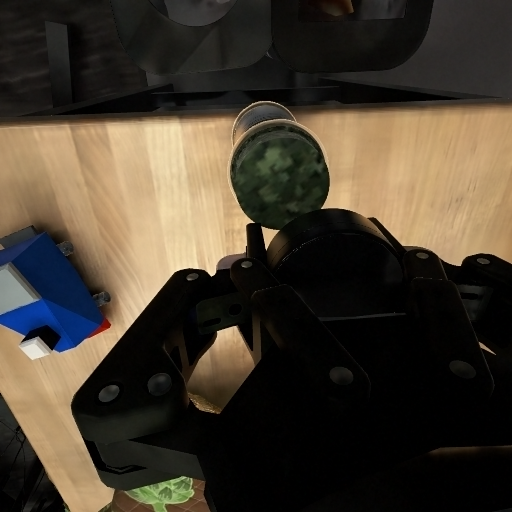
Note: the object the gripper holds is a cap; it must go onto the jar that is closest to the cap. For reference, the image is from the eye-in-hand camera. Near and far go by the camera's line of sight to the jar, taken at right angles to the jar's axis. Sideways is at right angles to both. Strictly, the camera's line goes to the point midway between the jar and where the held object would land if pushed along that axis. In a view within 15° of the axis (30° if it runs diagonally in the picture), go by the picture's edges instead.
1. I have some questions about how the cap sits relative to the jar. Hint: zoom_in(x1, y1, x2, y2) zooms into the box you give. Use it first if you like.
zoom_in(160, 90, 420, 350)
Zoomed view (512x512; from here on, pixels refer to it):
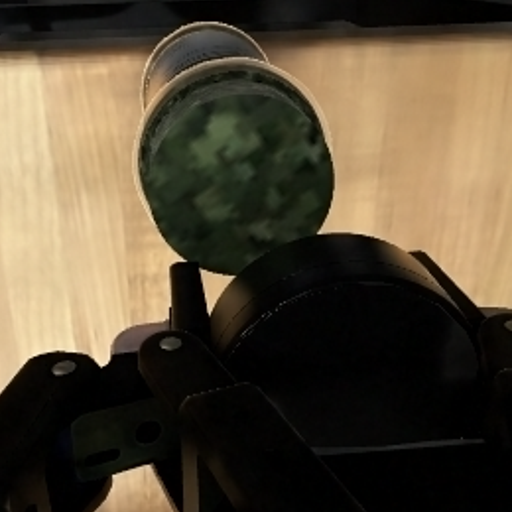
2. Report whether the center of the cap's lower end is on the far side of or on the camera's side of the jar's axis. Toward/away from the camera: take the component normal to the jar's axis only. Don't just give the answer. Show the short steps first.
Leading end at [324, 346], jar at [241, 190]
Gap along the axis ≈ 27.3 mm
Pushed straight on, it lands at [299, 288]
Its miss has a component of 112.0 px away from the camera
Scale that way ≈ 3.98 px/mm
Offset = 112.0 / 3.98 = 28.1 mm
Final answer: Far side
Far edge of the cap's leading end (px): [358, 434]
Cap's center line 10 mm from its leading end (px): [335, 373]
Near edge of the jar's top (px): [205, 101]
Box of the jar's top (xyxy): [147, 93, 334, 276]
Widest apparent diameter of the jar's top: 190 px
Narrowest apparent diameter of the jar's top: 178 px
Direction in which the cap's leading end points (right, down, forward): [-0.04, -0.49, 0.87]
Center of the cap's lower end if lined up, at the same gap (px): [257, 236]
